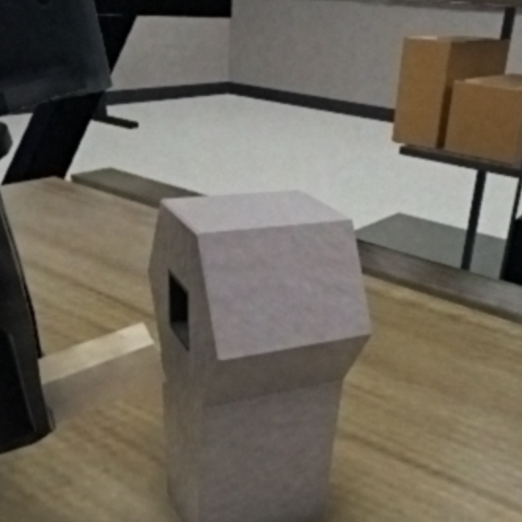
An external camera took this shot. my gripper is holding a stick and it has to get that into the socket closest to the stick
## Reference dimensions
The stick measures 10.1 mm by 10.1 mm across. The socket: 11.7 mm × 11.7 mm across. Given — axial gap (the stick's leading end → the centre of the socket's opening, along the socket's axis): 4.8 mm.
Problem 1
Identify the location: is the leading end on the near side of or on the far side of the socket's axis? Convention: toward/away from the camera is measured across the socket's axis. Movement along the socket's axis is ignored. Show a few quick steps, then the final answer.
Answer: Leading end at [155, 351], socket at [178, 309]
Gap along the axis ≈ 4.8 mm
Pushed straight in, it lands at [176, 347]
Its miss has a component of 7.4 px to the far side
Scale that way ≈ 1.31 px/mm
Offset = 7.4 / 1.31 = 5.6 mm
Answer: far side

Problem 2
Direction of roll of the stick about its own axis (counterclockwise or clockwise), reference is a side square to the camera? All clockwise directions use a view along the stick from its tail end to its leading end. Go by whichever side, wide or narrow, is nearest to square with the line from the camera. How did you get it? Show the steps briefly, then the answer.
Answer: Across its leading end, its midline runs from [148, 331] to [161, 370]
Square to the camera, that would run from [146, 329] to [163, 374]
So it's rolled about 31° clockwise
Answer: clockwise

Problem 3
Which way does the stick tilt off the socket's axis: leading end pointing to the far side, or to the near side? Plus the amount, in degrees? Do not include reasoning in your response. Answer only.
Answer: 9° to the near side

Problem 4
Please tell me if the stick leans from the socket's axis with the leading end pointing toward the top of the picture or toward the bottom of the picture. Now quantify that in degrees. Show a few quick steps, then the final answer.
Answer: Leading end at [155, 351]
20 mm back along its center line: [60, 386]
If it were straight, that would be at [55, 367]
The difference has a component of 19.6 px toward the bottom of the picture
At about 5.0 px/mm, that's 19.6 / 5.0 = 3.9 mm
Its tail end leans asin(3.9 / 20) = 11° that way, so its leading end points toward the top of the picture
Answer: 11° up

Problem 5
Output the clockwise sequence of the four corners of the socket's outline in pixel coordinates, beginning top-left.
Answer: [169, 273], [187, 294], [187, 347], [170, 323]

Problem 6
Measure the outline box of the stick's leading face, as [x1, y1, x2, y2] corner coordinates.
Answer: [142, 321, 167, 382]
